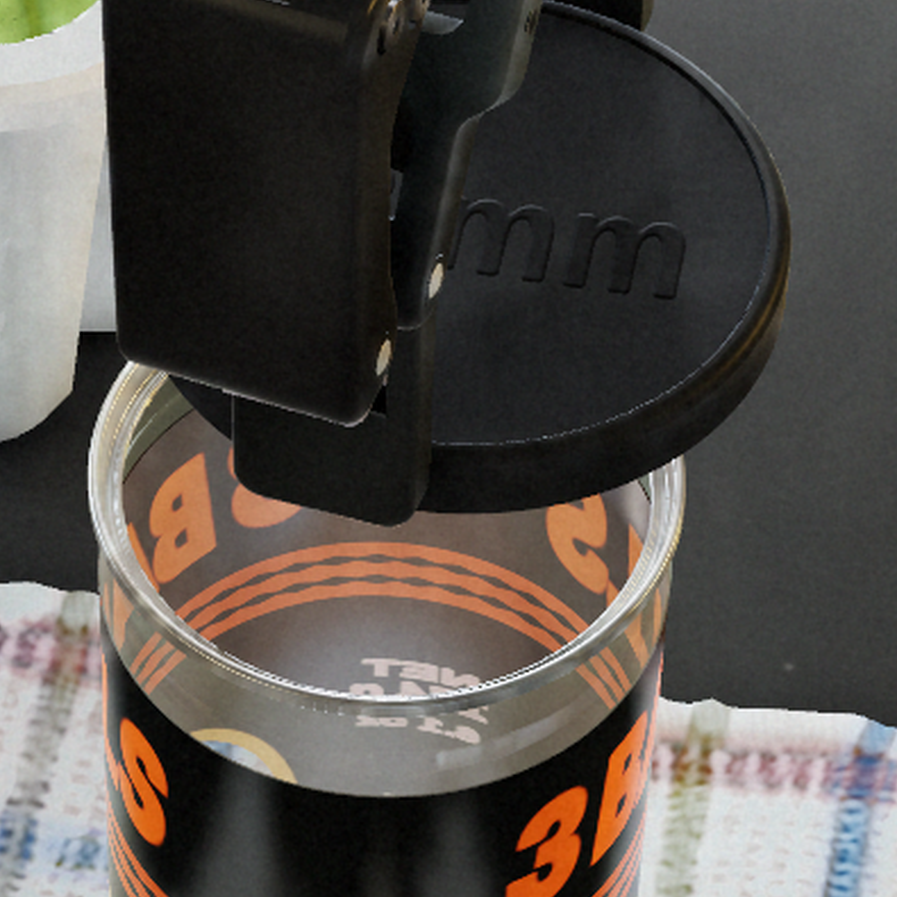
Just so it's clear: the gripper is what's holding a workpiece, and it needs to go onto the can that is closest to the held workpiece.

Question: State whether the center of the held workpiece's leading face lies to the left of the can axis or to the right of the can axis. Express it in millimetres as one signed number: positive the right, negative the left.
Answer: 7.9
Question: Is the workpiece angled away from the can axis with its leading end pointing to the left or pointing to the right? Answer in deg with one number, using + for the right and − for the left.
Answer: 0
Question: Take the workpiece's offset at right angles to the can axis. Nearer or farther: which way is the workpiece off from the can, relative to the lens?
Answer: Farther
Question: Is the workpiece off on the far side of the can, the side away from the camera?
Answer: Yes
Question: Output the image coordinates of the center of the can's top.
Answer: (387, 469)
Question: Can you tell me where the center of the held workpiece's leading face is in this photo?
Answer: (460, 266)
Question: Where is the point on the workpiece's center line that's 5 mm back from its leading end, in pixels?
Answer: (461, 238)
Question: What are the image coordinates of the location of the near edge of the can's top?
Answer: (375, 707)
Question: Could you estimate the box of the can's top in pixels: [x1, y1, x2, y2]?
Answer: [89, 250, 686, 705]
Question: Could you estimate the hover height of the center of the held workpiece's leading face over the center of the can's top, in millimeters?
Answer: 33.2
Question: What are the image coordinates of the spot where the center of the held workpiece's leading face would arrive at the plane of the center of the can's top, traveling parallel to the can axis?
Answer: (451, 445)
